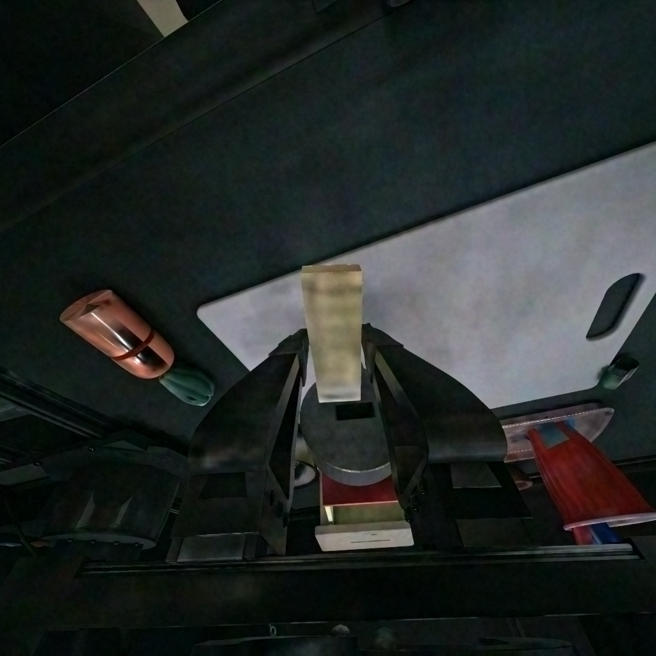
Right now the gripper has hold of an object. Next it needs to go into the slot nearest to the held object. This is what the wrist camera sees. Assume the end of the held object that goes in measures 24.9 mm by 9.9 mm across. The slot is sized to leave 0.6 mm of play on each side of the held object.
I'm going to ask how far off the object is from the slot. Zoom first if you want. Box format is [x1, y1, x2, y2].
[200, 230, 440, 470]
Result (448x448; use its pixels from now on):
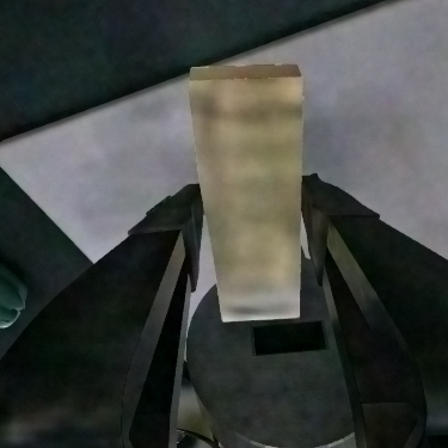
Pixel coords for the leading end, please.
(260, 309)
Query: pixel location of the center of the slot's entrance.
(288, 337)
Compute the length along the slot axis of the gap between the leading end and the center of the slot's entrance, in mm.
28
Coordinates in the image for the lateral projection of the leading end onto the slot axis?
(289, 293)
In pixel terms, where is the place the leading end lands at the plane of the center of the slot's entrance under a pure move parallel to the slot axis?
(263, 352)
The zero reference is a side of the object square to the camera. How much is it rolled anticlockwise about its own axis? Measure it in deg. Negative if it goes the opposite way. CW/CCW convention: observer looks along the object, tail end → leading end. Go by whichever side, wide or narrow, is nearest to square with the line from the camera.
0
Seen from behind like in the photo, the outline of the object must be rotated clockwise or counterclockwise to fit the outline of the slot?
counterclockwise
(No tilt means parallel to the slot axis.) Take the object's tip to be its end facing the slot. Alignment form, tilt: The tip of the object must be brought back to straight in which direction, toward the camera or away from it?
The tip must be brought back 11° away from the camera.
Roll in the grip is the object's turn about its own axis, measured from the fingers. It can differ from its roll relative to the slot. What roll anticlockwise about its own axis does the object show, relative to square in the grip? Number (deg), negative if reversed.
0
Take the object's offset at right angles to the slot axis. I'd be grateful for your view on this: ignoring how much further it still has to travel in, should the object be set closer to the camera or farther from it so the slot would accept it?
farther
